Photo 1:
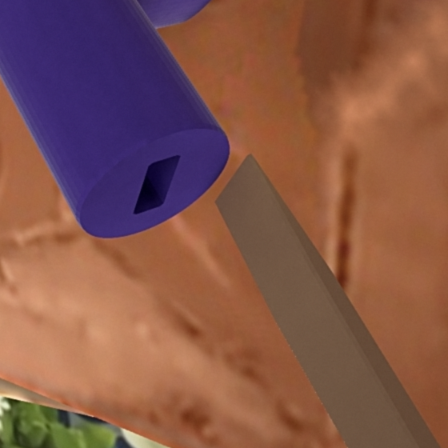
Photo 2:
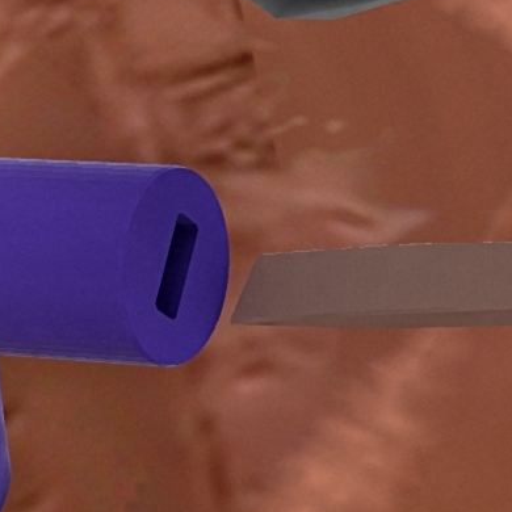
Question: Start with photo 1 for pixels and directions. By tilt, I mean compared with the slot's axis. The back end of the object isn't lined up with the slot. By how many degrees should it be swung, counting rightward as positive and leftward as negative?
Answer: +2.3°

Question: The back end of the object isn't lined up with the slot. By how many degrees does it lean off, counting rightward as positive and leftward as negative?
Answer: -2.3°

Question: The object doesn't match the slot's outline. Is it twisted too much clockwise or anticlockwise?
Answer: clockwise

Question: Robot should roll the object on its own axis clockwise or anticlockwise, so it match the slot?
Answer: anticlockwise

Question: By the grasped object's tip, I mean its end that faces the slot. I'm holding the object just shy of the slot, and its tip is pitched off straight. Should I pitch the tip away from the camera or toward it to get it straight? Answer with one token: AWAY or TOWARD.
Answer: TOWARD

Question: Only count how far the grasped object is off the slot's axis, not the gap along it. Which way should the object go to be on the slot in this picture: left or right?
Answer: left

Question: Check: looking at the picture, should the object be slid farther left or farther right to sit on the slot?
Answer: Farther left

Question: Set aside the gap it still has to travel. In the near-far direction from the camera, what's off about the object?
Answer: It's too far from the camera.

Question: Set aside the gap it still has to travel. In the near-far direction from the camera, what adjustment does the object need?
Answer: Move it nearer the camera.
